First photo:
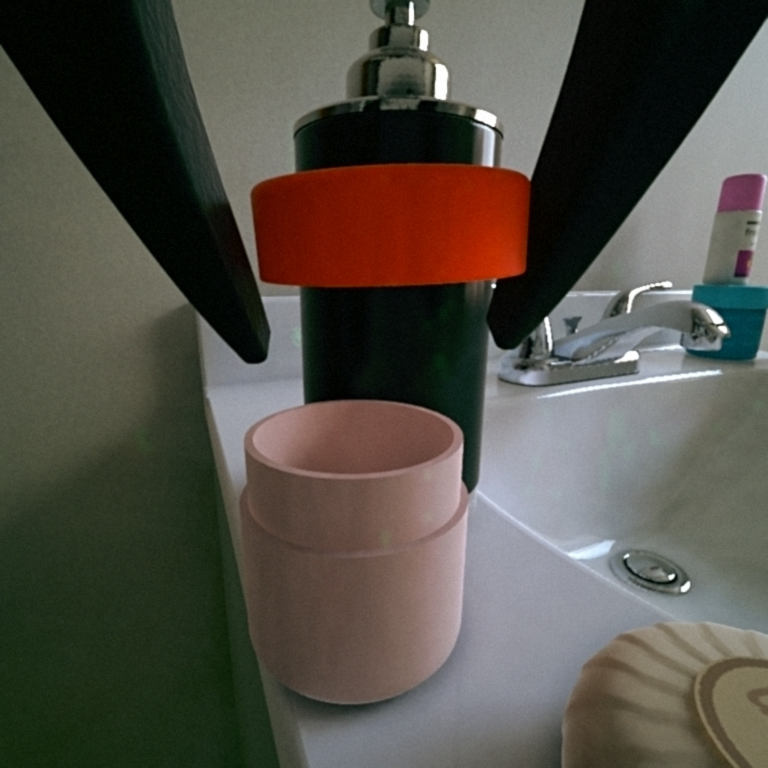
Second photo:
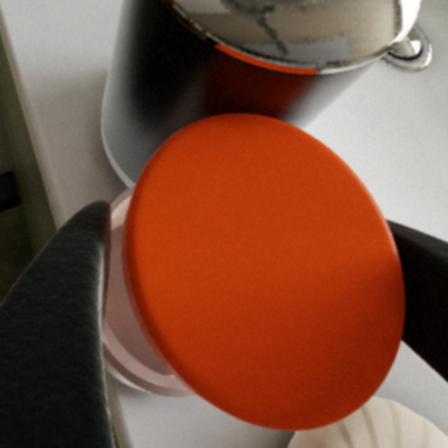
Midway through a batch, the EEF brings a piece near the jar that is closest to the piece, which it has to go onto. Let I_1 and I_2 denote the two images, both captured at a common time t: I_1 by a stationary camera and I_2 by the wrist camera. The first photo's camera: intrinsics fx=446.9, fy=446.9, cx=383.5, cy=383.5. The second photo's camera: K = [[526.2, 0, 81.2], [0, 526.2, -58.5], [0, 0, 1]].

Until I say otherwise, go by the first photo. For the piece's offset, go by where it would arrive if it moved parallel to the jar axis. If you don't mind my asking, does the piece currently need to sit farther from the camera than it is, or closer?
farther

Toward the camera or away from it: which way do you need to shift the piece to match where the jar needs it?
Away

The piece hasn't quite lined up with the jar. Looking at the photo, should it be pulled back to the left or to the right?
It should be pulled back to the left.

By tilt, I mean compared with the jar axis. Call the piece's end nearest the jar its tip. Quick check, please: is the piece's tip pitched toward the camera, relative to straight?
No

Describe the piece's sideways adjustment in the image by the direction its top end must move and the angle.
Right, 3°

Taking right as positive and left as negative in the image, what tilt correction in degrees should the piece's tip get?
-3°

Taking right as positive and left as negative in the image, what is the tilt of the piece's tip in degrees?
3°
